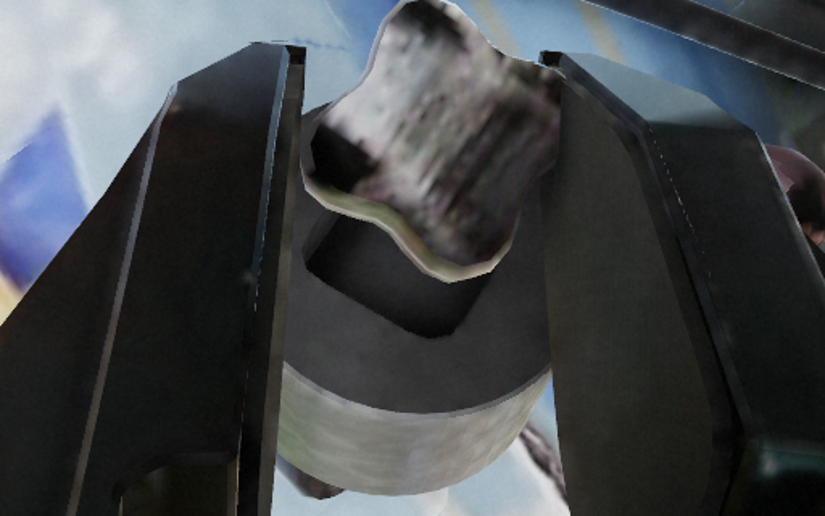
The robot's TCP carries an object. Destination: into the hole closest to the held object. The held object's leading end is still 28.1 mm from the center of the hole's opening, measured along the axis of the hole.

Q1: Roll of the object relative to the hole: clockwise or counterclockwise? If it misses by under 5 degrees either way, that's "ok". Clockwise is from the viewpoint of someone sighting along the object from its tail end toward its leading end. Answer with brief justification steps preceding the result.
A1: Across its leading end, its midline runs from (344, 92) to (519, 210)
Matched to the hole, that would run from (343, 94) to (521, 209)
So it's rolled about 1° clockwise
=> ok
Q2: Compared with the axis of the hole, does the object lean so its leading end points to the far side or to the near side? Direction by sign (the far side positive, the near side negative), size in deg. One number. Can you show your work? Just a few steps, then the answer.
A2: Leading end at (431, 151)
10 mm back along its center line: (444, 133)
If it were straight, that would be at (449, 83)
The difference has a component of 42.3 px to the near side
At about 10.08 px/mm, that's 42.3 / 10.08 = 4.2 mm
Its tail end leans asin(4.2 / 10) = 25° that way, so its leading end points to the far side
=> 25
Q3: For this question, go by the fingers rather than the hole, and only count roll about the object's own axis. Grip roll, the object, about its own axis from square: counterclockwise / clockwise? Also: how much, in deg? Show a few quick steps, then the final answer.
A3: Across its leading end, its midline runs from (344, 92) to (519, 210)
Square in the fingers, that would run from (326, 145) to (536, 156)
So it's rolled about 31° clockwise
=> clockwise, 31 degrees
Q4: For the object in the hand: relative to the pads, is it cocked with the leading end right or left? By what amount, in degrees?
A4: left, 1 degree
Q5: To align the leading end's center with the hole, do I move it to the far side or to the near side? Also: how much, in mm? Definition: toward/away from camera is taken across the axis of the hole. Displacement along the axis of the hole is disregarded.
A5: far side, 7.3 mm
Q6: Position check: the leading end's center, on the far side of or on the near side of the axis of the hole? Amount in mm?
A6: near side, 7.3 mm
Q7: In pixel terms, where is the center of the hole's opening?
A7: (409, 238)
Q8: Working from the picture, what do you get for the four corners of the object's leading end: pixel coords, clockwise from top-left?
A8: (403, 7), (576, 122), (461, 301), (283, 180)
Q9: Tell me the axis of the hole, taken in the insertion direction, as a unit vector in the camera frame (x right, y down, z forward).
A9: [-0.09, 0.59, 0.80]
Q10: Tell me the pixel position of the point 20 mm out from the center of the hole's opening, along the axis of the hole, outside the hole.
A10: (436, 136)
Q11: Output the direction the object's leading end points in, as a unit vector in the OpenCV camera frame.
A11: [-0.03, 0.20, 0.98]
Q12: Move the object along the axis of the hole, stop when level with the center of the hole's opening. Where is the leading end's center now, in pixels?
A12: (393, 297)
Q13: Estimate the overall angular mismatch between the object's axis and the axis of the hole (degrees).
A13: 25 degrees
